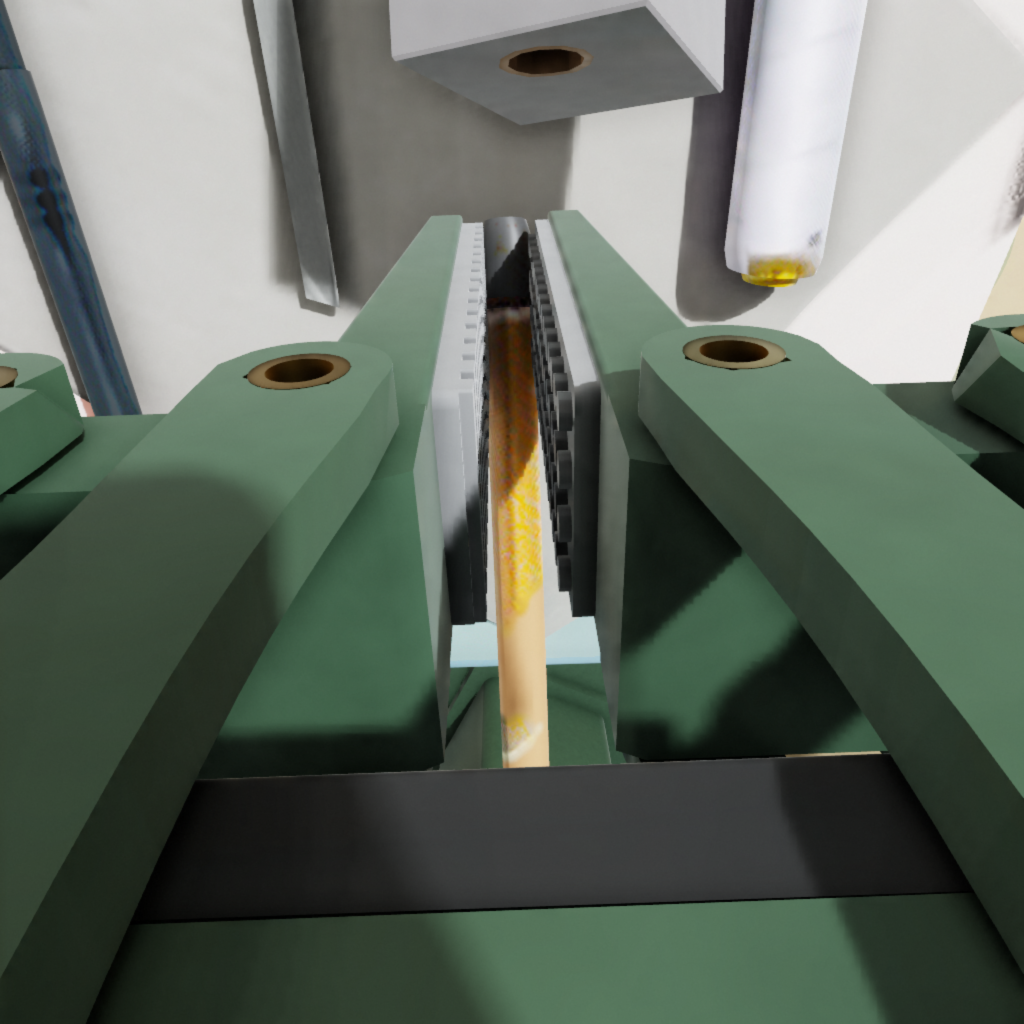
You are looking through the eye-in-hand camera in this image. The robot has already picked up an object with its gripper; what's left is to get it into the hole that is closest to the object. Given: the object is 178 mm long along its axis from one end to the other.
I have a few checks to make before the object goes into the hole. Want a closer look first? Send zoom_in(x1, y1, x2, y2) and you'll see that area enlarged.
zoom_in(240, 0, 710, 470)
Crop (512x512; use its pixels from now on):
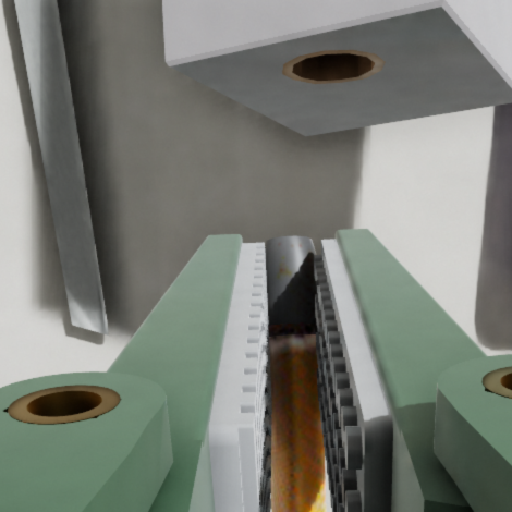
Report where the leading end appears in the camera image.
x=288, y=239
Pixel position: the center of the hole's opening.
x=333, y=67
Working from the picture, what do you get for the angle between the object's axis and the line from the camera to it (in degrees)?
80.7 degrees
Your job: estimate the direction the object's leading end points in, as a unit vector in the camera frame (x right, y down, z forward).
[-0.04, -0.98, -0.19]
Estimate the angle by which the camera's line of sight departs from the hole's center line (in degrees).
72.5 degrees
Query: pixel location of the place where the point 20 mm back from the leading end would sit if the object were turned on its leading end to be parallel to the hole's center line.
x=292, y=386
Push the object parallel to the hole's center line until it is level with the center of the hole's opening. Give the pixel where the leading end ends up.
x=284, y=62
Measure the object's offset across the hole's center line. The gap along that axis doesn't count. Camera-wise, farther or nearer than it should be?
Nearer
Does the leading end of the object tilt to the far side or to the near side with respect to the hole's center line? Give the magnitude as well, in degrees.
Far side, 1.1 degrees
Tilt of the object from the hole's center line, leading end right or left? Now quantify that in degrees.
Left, 0.8 degrees
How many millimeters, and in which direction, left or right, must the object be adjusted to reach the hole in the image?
6.6 mm, right
